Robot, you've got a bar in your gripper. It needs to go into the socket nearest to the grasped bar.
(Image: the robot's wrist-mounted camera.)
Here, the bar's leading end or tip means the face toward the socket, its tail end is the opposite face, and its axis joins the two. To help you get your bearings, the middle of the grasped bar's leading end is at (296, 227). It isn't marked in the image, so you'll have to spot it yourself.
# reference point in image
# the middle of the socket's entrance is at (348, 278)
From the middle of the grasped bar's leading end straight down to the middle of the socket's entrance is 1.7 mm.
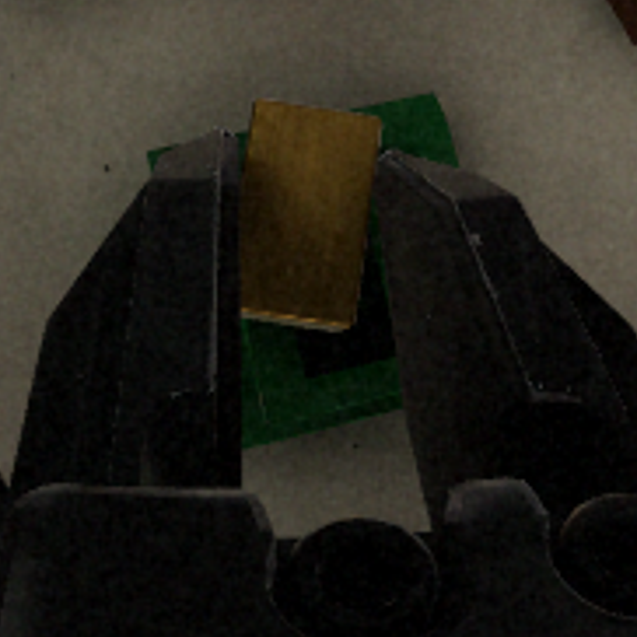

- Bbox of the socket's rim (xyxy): [261, 166, 432, 393]
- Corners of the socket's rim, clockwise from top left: (261, 193), (385, 166), (432, 360), (308, 393)
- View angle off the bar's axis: 9°
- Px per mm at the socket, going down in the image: 7.4
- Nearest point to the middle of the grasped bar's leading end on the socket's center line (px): (350, 278)
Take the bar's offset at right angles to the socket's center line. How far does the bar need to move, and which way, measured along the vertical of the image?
6.8 mm toward the bottom
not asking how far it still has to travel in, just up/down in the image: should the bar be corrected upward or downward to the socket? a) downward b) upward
a
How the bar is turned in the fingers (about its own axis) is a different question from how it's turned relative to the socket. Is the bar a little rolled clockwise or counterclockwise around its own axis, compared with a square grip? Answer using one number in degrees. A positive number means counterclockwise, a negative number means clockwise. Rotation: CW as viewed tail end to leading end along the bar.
-9
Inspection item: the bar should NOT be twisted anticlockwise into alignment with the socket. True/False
False
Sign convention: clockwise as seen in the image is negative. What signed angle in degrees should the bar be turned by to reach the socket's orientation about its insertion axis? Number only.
22
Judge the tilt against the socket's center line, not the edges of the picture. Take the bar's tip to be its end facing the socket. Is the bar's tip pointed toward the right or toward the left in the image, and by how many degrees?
Toward the right, 5°
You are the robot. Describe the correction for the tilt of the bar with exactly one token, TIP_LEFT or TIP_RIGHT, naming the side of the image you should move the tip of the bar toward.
TIP_LEFT
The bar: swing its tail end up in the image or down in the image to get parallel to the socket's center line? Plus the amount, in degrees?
3° down
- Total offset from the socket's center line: 10.0 mm
